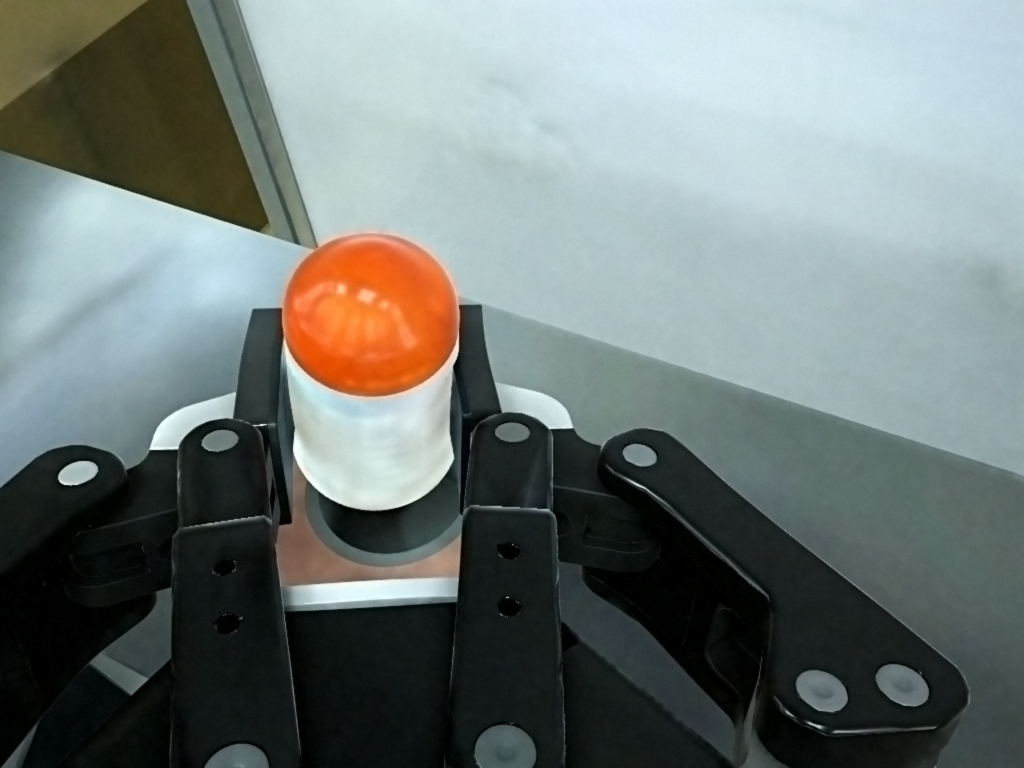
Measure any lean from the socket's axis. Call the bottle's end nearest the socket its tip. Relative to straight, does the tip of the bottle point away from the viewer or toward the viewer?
away
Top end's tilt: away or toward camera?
toward
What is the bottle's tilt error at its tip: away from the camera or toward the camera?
The tip is off by 11.1° away from the camera.
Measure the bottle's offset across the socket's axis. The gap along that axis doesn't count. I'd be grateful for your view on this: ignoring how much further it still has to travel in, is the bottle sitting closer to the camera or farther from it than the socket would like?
closer
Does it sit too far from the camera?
No.
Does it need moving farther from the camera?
Yes.
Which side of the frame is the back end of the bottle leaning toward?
Right
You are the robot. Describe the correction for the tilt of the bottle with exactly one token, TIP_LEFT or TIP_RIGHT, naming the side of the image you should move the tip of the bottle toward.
TIP_RIGHT
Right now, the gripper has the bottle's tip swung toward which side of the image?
Left
